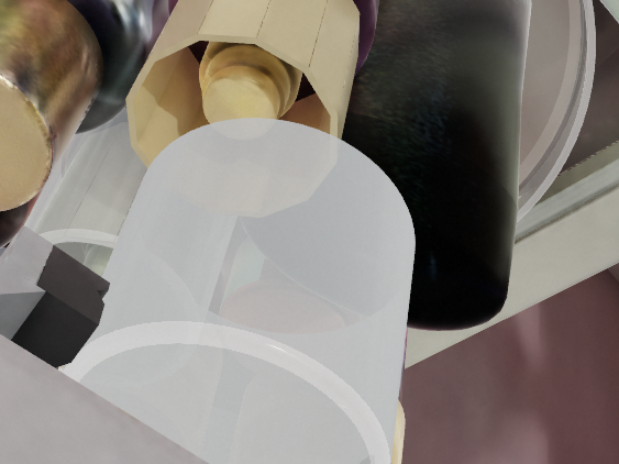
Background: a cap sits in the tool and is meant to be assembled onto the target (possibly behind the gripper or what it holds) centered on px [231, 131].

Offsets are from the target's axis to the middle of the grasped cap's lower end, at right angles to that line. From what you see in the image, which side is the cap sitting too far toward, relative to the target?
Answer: The right

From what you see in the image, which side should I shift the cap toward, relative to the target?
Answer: The left

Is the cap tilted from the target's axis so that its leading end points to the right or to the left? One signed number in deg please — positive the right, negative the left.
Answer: 0

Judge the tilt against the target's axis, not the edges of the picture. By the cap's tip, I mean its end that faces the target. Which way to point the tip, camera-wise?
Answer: Away from the camera.

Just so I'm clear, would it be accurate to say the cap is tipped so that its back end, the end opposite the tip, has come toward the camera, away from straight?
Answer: No

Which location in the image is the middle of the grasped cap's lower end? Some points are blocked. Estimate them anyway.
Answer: (273, 233)

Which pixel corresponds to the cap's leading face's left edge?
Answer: (139, 191)

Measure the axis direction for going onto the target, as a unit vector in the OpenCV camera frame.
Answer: [0.18, -0.59, 0.79]

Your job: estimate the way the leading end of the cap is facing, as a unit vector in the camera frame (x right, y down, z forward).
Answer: [0.20, -0.62, 0.76]

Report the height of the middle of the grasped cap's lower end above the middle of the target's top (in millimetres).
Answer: 29 mm

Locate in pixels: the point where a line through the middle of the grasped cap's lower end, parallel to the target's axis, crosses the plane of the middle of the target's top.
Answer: (297, 141)
